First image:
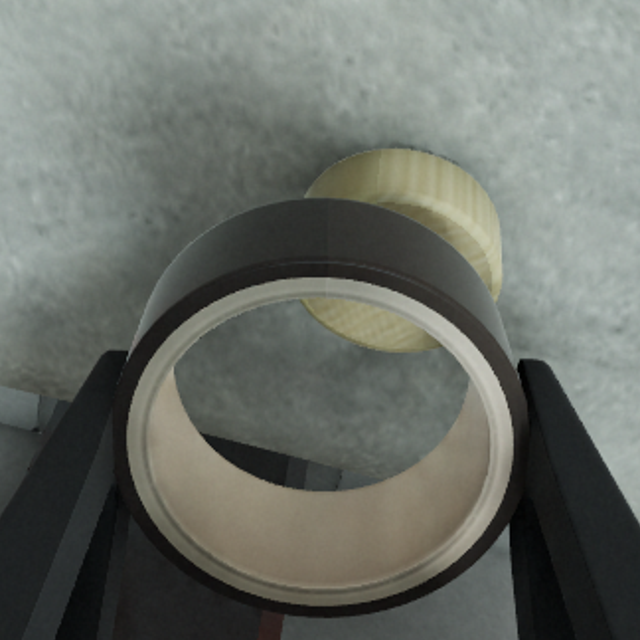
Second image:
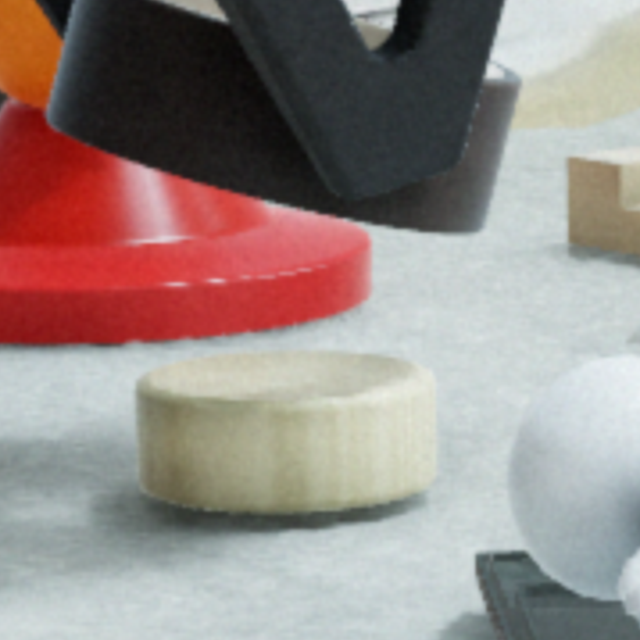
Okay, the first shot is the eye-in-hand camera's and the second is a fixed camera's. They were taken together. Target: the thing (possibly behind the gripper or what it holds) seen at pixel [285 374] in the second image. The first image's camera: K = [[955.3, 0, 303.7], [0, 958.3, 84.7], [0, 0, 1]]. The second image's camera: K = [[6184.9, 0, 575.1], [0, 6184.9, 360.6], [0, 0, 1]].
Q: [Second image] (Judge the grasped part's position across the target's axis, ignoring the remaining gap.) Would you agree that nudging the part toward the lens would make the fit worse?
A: No

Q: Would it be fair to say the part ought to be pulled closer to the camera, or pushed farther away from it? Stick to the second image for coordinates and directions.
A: pulled

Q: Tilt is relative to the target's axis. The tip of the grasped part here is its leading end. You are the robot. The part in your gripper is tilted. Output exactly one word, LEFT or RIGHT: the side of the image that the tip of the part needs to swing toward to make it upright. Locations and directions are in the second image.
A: RIGHT

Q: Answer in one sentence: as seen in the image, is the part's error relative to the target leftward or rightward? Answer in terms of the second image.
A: Its error is leftward.

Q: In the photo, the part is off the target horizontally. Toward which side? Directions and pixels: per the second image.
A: The left side

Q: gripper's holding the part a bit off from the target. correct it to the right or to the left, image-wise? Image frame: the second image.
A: to the right
